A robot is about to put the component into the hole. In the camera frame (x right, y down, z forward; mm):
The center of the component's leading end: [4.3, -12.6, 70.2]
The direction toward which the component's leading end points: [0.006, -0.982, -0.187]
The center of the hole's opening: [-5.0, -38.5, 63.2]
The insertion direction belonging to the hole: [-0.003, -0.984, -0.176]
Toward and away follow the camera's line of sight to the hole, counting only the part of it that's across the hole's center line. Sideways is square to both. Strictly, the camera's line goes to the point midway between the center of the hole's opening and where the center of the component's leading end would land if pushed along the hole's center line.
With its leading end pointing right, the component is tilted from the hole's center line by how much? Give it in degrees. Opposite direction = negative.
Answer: 1

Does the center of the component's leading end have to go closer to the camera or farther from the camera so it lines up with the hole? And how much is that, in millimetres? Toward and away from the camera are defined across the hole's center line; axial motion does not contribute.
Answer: 2 mm closer

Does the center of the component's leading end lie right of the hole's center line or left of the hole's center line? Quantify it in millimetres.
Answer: 9 mm right

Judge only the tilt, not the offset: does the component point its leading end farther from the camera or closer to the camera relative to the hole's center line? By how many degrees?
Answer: 1° closer
